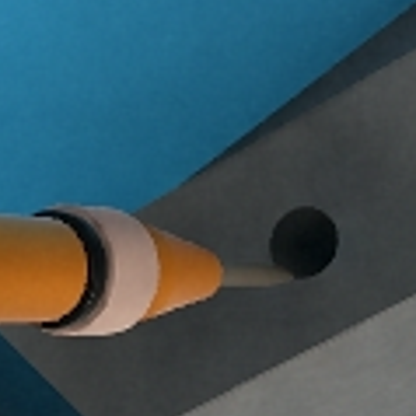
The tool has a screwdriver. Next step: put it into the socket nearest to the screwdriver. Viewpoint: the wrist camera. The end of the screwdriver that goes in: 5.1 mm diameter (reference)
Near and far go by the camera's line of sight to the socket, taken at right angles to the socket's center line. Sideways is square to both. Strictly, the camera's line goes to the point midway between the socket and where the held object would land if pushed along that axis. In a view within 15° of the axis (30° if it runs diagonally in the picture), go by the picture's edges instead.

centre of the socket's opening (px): (303, 242)
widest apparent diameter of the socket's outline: 73 px
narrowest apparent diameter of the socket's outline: 66 px
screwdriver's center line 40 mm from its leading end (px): (67, 269)
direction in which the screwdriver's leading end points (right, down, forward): [0.58, 0.05, 0.82]
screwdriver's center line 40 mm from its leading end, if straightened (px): (87, 183)
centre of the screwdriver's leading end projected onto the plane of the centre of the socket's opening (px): (297, 278)

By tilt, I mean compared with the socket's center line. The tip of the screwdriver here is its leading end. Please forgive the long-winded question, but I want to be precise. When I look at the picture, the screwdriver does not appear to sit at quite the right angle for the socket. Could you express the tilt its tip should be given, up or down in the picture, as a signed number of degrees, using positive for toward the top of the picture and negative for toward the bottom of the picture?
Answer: -10°

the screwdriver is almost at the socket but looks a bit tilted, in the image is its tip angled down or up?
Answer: its tip is angled up.
